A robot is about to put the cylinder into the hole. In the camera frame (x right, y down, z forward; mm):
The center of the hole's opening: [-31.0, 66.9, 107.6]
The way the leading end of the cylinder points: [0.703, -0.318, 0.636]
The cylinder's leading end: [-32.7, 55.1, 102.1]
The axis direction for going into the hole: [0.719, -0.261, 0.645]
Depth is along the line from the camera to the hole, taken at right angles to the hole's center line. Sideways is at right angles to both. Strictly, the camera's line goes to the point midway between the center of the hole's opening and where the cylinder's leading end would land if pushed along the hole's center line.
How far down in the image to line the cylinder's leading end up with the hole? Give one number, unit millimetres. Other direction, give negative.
8.6
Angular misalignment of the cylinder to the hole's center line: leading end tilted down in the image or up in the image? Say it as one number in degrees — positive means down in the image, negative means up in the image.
-3
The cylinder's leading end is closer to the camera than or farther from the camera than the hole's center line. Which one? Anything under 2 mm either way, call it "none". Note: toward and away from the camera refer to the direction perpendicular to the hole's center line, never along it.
Closer
